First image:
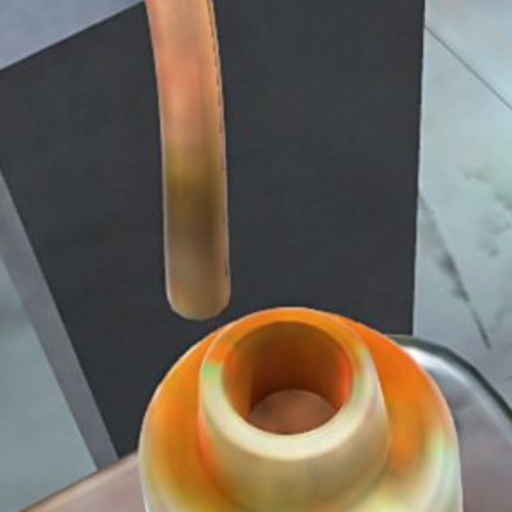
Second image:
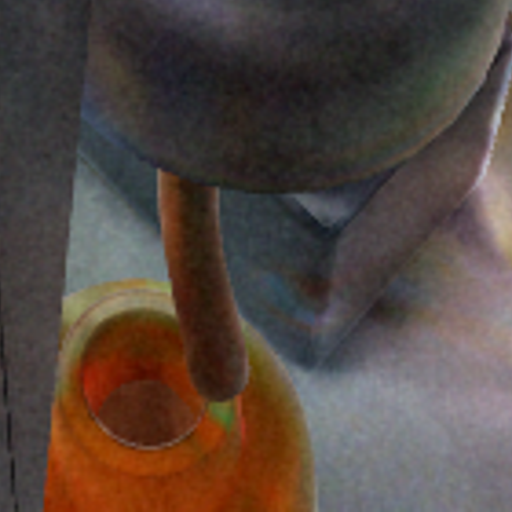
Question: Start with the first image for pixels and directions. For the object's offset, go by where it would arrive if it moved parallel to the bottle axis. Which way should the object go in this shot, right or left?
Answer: It should go right.
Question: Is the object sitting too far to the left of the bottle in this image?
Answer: Yes
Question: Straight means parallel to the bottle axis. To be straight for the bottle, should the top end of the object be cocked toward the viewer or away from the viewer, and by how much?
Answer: Toward the viewer, 5°
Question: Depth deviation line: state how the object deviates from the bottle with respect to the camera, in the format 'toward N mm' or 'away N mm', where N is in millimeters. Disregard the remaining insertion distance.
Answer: away 4 mm
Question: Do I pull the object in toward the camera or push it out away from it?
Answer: Pull it in toward the camera, 4 mm.
